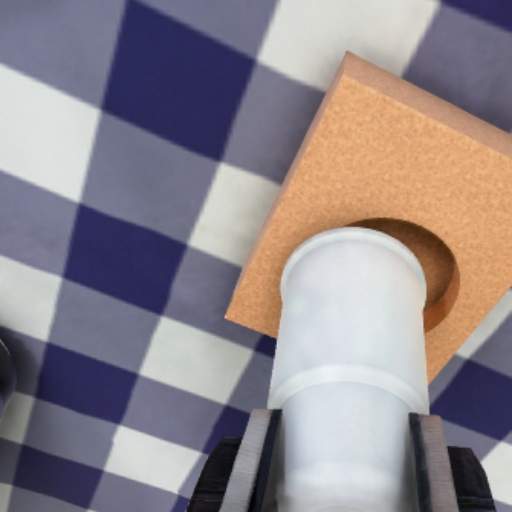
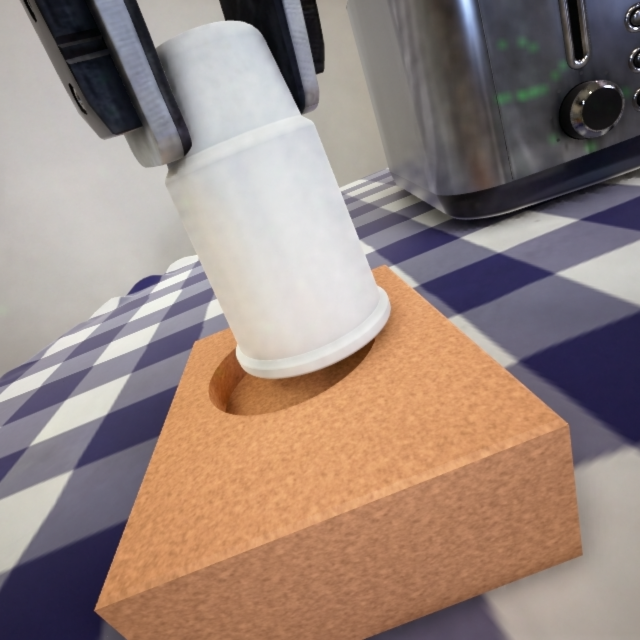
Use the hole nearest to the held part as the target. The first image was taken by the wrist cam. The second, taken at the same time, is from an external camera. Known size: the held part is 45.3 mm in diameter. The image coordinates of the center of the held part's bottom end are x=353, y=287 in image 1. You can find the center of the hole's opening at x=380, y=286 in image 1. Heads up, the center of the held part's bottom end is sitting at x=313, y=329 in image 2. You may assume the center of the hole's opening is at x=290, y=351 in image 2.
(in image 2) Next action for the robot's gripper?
Shift the held part 8.5 mm to the left and 2.6 mm toward the viewer. Then push it straight in.
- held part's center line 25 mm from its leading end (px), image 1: x=350, y=345
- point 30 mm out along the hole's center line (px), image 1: x=384, y=356
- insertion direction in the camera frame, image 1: [0.05, -0.47, 0.88]
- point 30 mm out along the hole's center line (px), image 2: x=244, y=253
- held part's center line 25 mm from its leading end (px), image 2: x=280, y=249
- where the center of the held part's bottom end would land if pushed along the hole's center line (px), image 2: x=316, y=335
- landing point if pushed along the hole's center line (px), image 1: x=353, y=283

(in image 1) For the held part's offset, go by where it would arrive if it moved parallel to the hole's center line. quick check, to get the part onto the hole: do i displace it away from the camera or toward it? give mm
away from the camera, 1.0 mm

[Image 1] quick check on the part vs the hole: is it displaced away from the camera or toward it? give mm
toward the camera, 1.0 mm
